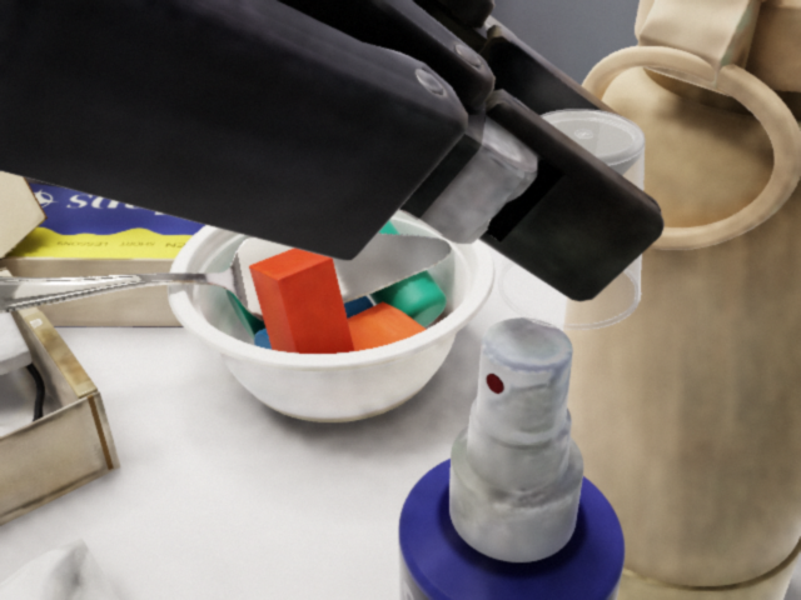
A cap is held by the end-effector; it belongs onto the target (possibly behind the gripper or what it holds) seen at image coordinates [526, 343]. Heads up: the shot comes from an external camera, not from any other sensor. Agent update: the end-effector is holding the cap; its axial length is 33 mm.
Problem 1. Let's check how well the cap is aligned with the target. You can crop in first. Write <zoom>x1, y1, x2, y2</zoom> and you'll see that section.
<zoom>410, 80, 800, 470</zoom>
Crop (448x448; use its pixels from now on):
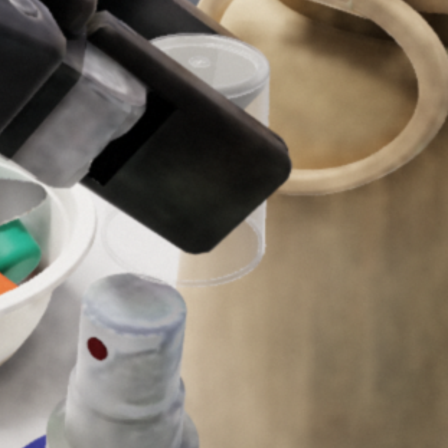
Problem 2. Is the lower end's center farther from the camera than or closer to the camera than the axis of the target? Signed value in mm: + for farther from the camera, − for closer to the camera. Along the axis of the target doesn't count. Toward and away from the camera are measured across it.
+10.9
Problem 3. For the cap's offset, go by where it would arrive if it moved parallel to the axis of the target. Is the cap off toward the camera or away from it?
away
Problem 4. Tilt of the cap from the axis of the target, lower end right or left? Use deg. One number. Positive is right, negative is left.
+1
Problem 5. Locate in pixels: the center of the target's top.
(133, 302)
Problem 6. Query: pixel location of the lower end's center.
(181, 239)
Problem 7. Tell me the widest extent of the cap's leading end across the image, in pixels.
165 px
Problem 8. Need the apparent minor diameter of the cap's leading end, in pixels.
91 px
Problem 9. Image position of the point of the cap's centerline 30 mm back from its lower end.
(198, 78)
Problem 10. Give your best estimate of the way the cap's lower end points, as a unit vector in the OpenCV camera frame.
[0.02, 0.82, 0.58]
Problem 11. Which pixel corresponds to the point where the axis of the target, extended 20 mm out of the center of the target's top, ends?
(142, 200)
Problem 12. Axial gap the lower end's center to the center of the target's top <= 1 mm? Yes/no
no
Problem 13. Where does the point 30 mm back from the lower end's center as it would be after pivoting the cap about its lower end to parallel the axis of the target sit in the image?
(200, 77)
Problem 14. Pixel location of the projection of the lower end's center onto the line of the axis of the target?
(136, 272)
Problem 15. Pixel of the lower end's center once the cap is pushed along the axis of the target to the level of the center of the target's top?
(178, 269)
